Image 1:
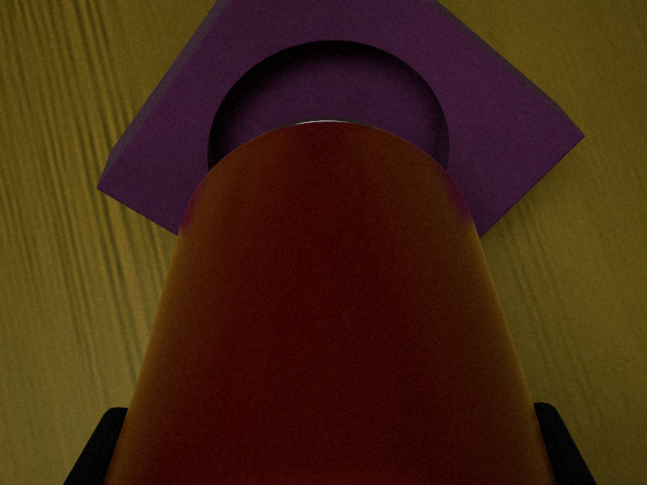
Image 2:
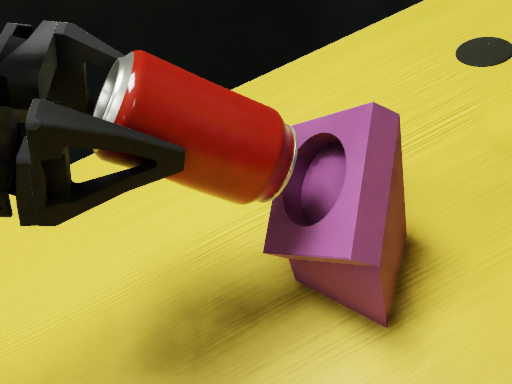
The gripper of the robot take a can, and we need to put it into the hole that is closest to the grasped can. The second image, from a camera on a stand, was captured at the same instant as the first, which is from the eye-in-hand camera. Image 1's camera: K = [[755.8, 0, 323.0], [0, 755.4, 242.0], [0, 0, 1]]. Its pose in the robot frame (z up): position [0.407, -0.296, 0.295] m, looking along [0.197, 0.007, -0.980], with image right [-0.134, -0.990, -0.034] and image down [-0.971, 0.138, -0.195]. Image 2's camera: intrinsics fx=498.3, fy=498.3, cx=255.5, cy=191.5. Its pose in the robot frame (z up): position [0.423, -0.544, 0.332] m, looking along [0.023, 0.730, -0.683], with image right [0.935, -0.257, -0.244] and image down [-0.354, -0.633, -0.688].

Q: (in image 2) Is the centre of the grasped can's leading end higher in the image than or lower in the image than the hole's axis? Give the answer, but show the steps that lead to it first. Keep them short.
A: Leading end at [274, 163], hole at [312, 179]
Gap along the axis ≈ 30.8 mm
Pushed straight in, it lands at [310, 176]
Its miss has a component of 2.1 px up in the image
Scale that way ≈ 1.46 px/mm
Offset = 2.1 / 1.46 = 1.4 mm
So: Higher

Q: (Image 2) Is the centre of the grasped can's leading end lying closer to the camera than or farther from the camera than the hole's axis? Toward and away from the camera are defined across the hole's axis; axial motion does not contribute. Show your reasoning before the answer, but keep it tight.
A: Image 2: leading end at [274, 163], hole at [312, 179]
Image 1: leading end at [326, 218], hole at [329, 159]
Let g be the gap along the axis, d the offset away from image 2's camera, and s the offset downward in image 2
s ≈ -1.4 mm
In image 2 it looks 26.5 mm out along the axis: 0.81 g + 0.59 d = 26.5
In image 1 it looks -3.1 mm across the axis (right is positive): -0.9 d + 0.44 s = -3.1
Solving: g = 30.7 mm, d = 2.8 mm
So: Farther

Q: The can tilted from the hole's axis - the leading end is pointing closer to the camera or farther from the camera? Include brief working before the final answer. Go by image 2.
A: If it were straight, the can would be seen about 59° from end-on
It's seen about 62° from end-on
Its back end leans 62 - 59 = 3° farther from the camera, so its leading end points closer to the camera
So: Closer

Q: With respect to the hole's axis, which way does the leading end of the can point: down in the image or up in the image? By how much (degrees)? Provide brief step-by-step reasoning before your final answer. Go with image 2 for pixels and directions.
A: Leading end at [274, 163]
50 mm back along its center line: [207, 138]
If it were straight, that would be at [208, 141]
The difference has a component of 2.7 px up in the image
At about 1.65 px/mm, that's 2.7 / 1.65 = 1.6 mm
Its back end leans asin(1.6 / 50) = 2° that way, so its leading end points down in the image
So: Down, 2°
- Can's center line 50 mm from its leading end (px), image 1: [327, 357]
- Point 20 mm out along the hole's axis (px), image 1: [335, 194]
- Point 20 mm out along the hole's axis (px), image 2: [289, 171]
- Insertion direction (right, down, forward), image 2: [0.83, 0.25, 0.51]
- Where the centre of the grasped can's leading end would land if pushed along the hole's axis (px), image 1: [318, 161]
